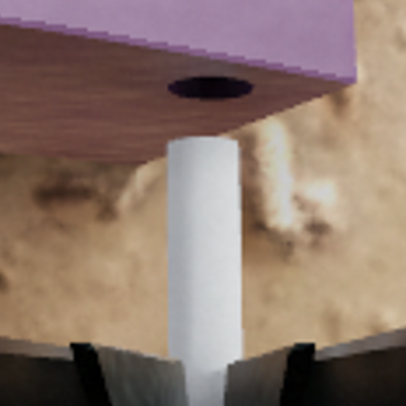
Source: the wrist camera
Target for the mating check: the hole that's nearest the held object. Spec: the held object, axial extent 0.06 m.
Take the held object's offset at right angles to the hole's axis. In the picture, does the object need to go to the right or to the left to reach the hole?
It needs to go to the right.
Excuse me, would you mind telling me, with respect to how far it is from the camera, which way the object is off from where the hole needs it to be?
Too far from the camera
